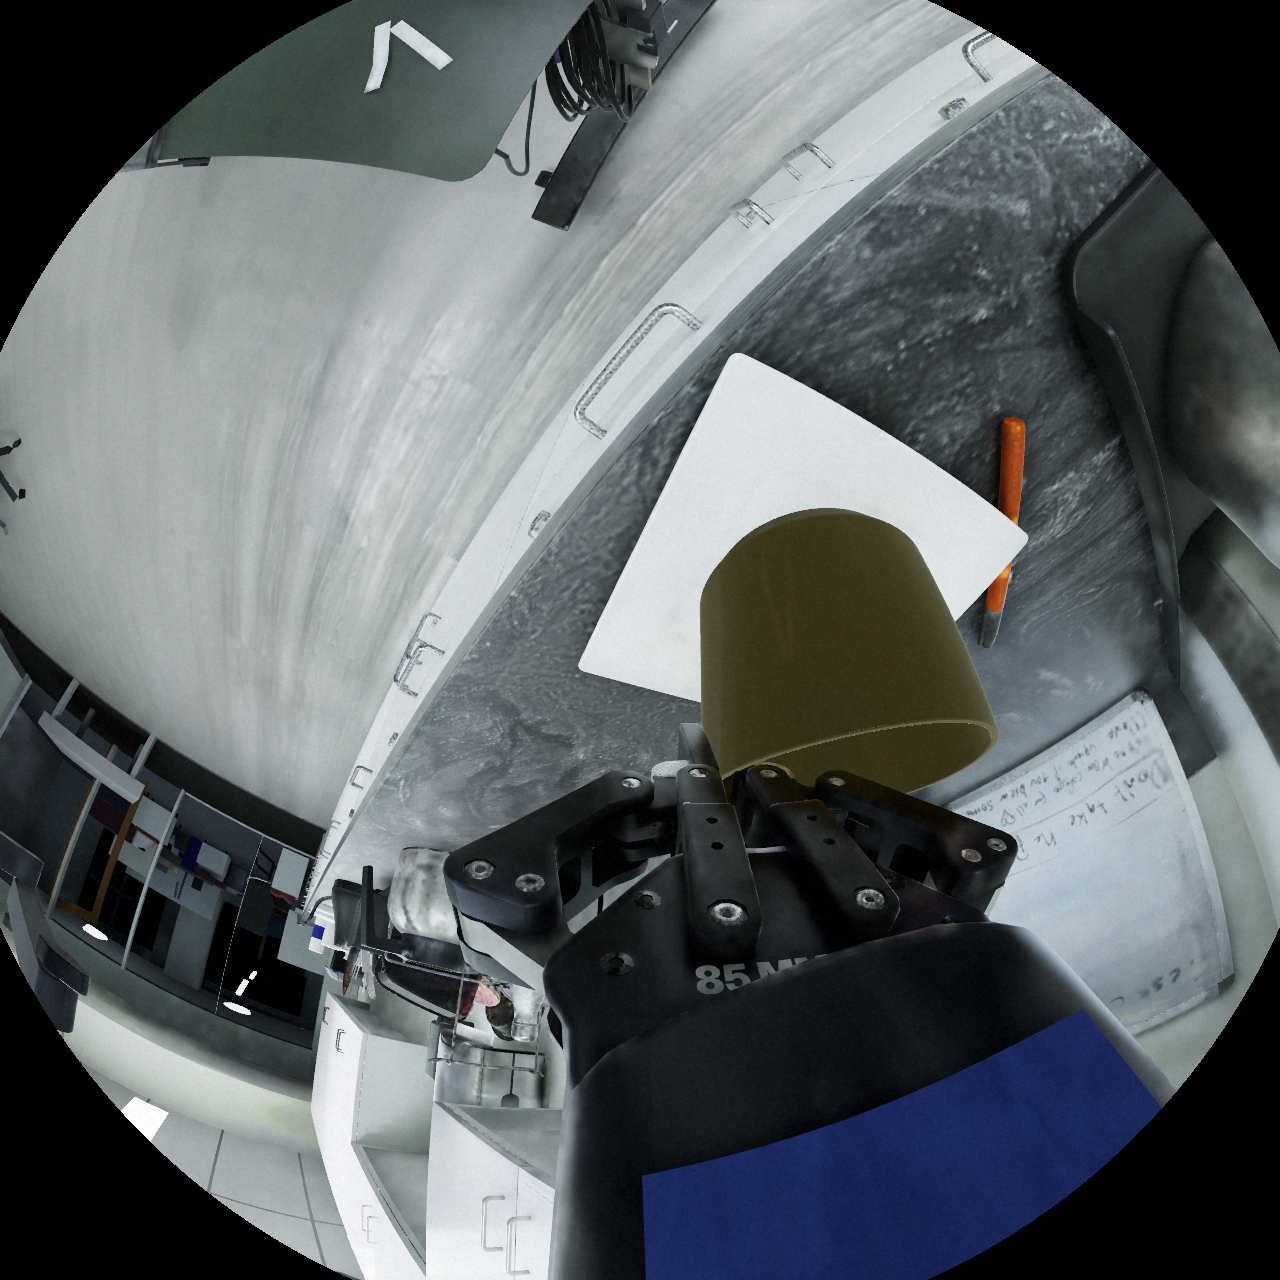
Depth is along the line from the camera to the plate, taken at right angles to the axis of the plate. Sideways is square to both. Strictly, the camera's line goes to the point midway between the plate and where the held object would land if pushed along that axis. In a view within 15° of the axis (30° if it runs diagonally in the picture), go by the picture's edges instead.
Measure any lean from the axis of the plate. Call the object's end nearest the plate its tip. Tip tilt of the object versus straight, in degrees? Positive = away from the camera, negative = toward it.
-11°
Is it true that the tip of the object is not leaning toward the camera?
No
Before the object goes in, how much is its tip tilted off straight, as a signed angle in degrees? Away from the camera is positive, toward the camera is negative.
-11°
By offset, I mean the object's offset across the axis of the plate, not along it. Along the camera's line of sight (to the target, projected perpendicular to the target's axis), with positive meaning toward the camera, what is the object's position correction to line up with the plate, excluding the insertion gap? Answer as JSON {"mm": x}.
{"mm": -26.8}
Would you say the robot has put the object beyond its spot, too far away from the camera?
No
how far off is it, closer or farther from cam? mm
closer, 26.8 mm
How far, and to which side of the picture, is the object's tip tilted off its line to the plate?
4° to the right
